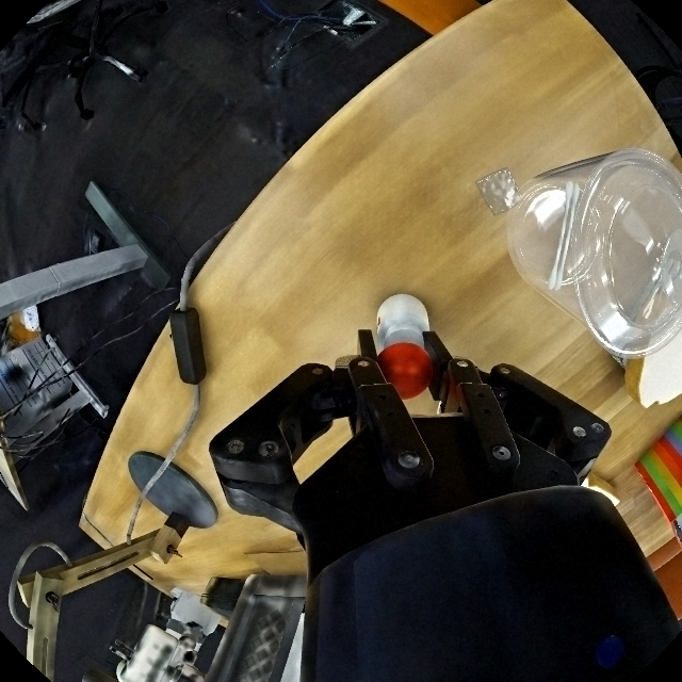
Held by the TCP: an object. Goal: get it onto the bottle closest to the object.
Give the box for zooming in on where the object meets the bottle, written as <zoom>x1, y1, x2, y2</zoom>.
<zoom>350, 310, 470, 430</zoom>
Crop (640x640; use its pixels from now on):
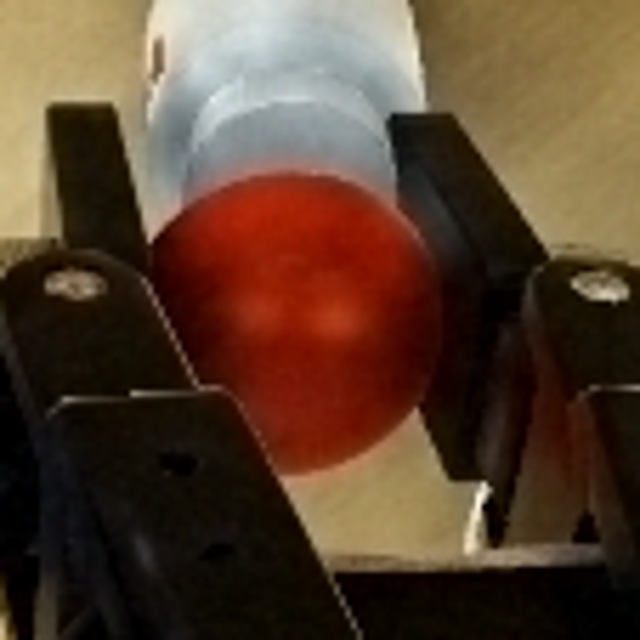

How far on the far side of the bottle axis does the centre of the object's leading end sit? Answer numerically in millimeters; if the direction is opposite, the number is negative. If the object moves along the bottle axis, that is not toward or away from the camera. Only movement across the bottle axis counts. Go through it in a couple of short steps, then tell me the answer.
Leading end at (279, 312), bottle at (290, 204)
Gap along the axis ≈ 13.6 mm
Pushed straight on, it lands at (277, 249)
Its miss has a component of 44.4 px farther from the camera
Scale that way ≈ 9.08 px/mm
Offset = 44.4 / 9.08 = 4.9 mm
So: 4.9

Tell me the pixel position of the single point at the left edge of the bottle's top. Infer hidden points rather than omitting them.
(180, 210)

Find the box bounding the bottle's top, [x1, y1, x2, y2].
[181, 101, 400, 302]

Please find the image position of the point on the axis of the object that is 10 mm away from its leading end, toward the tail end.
(298, 369)

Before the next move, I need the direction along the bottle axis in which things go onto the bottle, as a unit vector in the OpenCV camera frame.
[0.16, -0.38, 0.91]

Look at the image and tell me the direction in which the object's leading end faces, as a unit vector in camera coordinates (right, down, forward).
[0.00, -0.42, 0.91]

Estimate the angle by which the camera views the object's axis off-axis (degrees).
32°

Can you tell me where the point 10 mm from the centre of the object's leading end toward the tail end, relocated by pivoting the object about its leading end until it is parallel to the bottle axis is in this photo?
(280, 365)

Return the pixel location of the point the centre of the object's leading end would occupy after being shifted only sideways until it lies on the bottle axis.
(294, 264)
